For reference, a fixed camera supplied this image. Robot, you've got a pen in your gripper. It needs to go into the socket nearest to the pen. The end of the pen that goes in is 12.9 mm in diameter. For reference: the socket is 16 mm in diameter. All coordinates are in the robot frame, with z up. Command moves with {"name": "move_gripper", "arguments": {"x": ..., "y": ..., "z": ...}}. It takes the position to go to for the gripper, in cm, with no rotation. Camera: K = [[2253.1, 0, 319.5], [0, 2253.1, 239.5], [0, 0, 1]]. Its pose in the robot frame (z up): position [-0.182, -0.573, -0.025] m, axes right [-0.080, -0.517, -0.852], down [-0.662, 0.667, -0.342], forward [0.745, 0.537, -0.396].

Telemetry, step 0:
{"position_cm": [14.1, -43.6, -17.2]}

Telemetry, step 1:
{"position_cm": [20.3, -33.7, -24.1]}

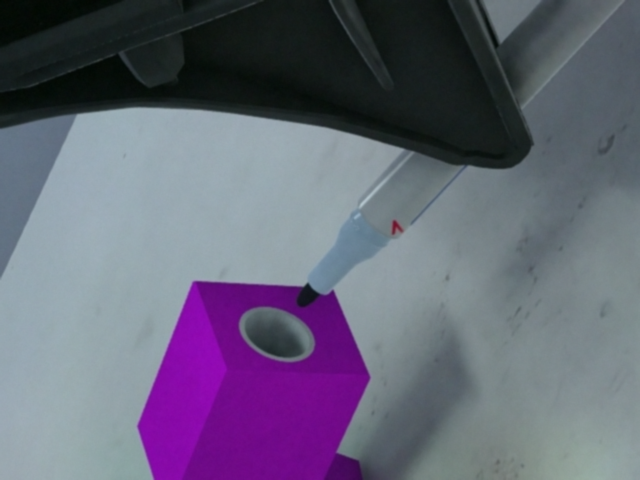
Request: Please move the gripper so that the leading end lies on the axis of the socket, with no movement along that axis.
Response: {"name": "move_gripper", "arguments": {"x": 20.2, "y": -33.7, "z": -23.9}}

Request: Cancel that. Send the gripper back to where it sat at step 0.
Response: {"name": "move_gripper", "arguments": {"x": 14.1, "y": -43.6, "z": -17.2}}

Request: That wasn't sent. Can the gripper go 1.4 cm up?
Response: {"name": "move_gripper", "arguments": {"x": 20.3, "y": -33.7, "z": -22.7}}
